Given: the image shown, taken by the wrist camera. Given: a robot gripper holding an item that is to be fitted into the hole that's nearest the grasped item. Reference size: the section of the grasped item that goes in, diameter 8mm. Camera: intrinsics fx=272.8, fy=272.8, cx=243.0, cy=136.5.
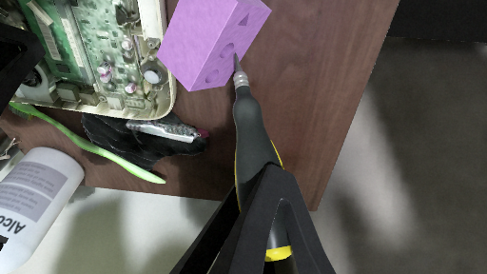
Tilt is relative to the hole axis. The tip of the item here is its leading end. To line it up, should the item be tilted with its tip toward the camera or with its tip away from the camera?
Tilt it 19° with its tip toward the camera.
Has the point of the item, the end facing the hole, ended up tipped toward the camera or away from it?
Away from it
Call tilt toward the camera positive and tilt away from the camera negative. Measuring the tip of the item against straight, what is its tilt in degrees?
-19°
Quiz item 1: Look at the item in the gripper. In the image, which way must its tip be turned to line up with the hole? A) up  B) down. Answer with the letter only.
B
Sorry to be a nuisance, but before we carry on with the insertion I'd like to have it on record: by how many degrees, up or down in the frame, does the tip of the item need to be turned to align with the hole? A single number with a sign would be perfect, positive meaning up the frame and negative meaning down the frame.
-26°
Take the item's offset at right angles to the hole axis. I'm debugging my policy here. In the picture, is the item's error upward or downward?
Upward
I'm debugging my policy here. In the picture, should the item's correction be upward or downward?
Downward
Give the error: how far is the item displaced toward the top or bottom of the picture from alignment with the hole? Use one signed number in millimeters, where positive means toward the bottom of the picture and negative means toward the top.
-2.5 mm
